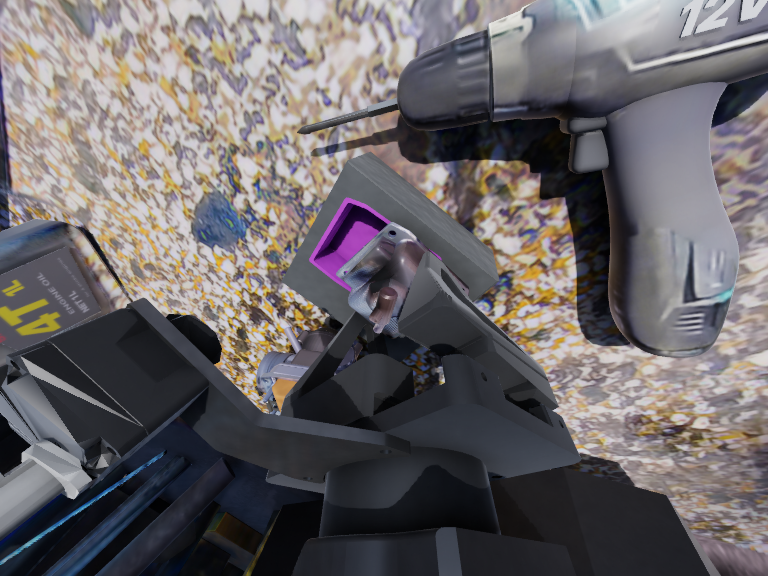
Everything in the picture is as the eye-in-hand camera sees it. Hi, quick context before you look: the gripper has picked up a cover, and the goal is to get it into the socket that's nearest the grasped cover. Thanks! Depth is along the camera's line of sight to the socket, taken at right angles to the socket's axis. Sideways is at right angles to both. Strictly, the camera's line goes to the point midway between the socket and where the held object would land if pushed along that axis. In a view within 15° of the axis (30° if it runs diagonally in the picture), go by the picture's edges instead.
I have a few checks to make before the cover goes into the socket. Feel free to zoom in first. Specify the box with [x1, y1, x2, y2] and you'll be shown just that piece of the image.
[290, 80, 620, 410]
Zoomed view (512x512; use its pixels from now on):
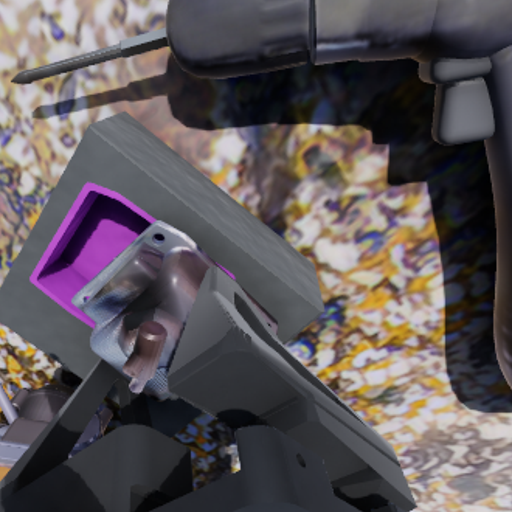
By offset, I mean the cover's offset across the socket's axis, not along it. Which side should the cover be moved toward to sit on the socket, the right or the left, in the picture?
left
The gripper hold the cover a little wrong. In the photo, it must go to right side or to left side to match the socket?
Left side
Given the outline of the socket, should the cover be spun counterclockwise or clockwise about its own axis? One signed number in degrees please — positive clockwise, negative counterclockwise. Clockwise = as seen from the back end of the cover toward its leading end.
-10
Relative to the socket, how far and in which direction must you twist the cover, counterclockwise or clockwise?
Twist it 10° counterclockwise.
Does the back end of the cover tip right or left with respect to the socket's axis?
Right
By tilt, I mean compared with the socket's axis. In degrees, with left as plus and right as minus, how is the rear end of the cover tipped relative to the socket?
-5°
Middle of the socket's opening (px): [127, 281]
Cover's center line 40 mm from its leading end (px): [161, 372]
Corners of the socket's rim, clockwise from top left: [97, 177], [232, 281], [150, 365], [34, 282]
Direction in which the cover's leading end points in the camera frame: [0.17, -0.57, 0.81]
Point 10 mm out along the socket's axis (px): [120, 291]
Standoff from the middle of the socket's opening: 9.1 mm
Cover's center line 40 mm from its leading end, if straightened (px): [153, 366]
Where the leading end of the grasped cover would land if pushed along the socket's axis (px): [178, 300]
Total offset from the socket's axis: 24.0 mm
